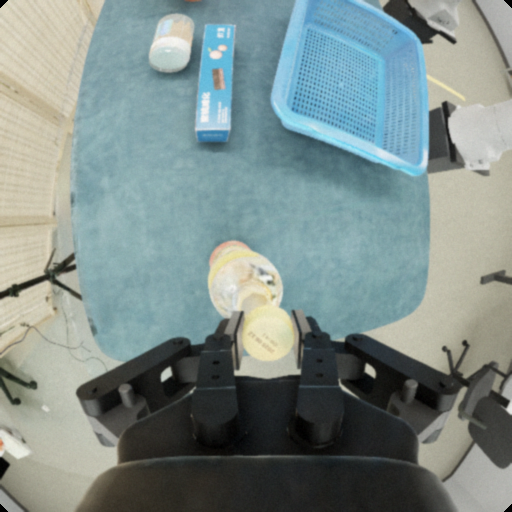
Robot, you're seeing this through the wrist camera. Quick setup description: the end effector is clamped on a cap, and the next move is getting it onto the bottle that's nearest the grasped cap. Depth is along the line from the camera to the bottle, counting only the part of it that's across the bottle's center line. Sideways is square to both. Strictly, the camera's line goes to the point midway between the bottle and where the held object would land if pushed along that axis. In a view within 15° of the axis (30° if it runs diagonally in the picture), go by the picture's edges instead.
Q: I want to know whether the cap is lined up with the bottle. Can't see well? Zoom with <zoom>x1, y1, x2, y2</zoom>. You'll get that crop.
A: <zoom>220, 260, 320, 360</zoom>
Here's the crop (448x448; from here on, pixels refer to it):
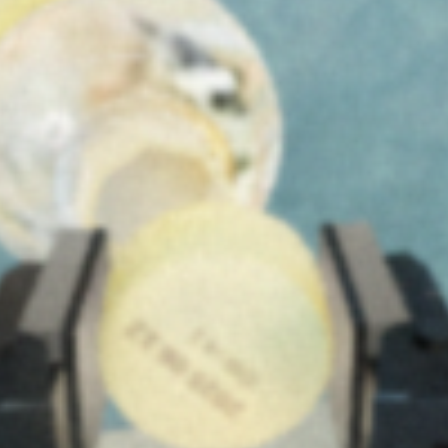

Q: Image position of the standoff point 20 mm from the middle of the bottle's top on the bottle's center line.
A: [185, 260]

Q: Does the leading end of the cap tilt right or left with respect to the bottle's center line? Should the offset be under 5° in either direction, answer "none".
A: Right

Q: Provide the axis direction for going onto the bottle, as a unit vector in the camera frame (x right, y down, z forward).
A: [-0.17, -0.13, 0.98]

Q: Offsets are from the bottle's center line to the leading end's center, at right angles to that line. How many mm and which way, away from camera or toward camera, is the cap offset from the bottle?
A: 5.9 mm away from the camera.

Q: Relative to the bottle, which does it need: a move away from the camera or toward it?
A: toward

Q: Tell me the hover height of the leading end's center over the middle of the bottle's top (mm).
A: 25.0 mm

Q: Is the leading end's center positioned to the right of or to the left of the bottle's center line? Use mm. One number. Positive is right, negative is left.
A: 0.8

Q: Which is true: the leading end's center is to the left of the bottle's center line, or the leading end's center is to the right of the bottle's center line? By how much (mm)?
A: Right, 0.8 mm

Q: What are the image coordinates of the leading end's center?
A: [215, 304]

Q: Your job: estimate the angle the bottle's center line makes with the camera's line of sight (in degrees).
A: 22°

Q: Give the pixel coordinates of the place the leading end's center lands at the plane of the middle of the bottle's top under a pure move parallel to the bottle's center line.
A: [181, 241]

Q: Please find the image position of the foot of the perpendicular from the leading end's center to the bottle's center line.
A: [192, 273]

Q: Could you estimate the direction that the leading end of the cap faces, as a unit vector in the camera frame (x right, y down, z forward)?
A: [0.04, -0.15, 0.99]

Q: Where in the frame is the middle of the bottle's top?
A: [160, 214]
